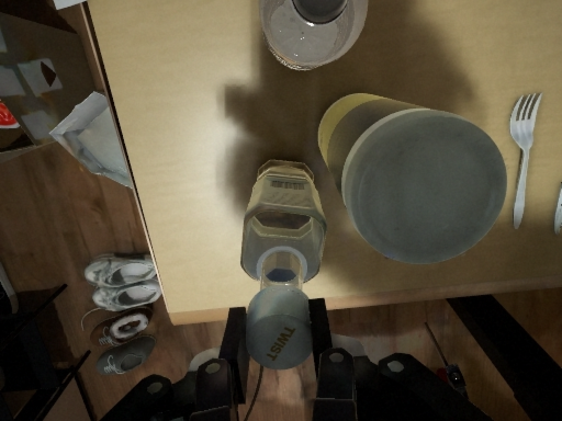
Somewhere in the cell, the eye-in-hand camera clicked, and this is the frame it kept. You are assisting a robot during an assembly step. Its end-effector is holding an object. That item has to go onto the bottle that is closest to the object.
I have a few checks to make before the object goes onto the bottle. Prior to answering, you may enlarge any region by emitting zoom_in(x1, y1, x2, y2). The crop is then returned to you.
zoom_in(190, 230, 380, 420)
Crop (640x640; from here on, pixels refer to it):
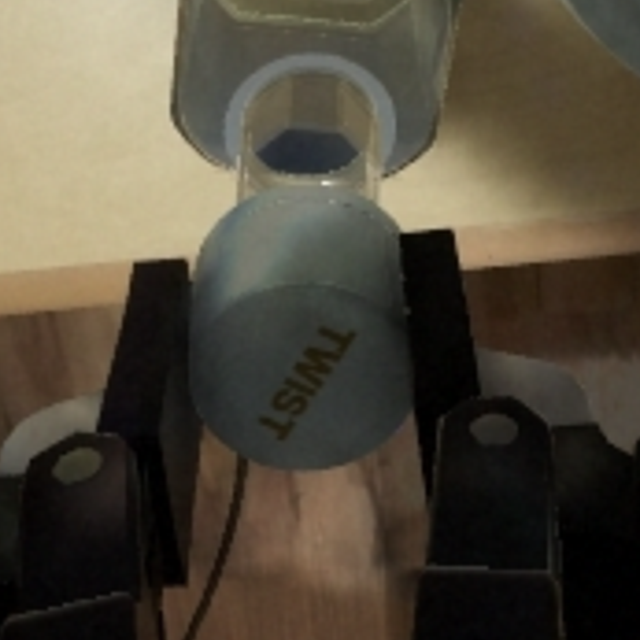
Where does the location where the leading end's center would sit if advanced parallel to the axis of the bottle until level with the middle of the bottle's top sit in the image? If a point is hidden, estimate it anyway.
x=308, y=149
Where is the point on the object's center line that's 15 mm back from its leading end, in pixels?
x=303, y=349
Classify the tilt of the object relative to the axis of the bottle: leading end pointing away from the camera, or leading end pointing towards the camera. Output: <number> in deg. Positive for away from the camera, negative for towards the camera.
+0.7
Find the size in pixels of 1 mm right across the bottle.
5.8
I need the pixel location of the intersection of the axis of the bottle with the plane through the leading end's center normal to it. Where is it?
x=305, y=327
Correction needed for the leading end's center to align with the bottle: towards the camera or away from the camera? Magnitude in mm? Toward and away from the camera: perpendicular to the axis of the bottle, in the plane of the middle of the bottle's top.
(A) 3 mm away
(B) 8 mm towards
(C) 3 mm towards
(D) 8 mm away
D
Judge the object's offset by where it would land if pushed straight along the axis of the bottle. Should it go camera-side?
No.
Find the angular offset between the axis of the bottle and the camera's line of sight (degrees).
30.9
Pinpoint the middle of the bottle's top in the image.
x=309, y=188
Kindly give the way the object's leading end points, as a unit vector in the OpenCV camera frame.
[0.01, -0.32, 0.95]
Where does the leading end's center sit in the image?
x=304, y=282
